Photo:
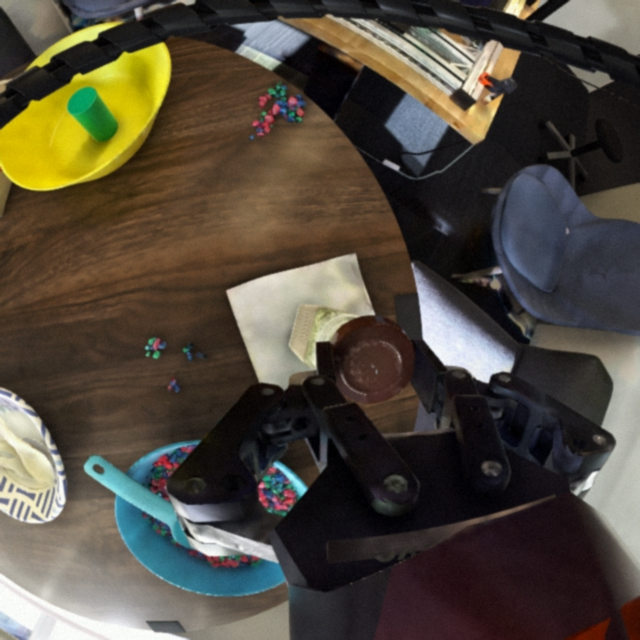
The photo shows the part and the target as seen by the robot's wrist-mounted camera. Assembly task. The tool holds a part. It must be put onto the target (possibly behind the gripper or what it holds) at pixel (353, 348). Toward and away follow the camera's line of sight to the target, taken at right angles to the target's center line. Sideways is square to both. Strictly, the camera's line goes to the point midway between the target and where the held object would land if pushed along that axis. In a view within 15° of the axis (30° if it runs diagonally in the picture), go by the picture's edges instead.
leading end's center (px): (369,355)
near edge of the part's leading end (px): (331,337)
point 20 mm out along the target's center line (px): (364,353)
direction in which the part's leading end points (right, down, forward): [-0.02, -0.33, 0.94]
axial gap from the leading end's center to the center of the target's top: 25.9 mm
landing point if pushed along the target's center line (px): (353,348)
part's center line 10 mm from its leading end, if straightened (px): (376,359)
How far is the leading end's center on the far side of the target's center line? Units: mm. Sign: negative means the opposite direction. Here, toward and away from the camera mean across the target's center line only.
0.2
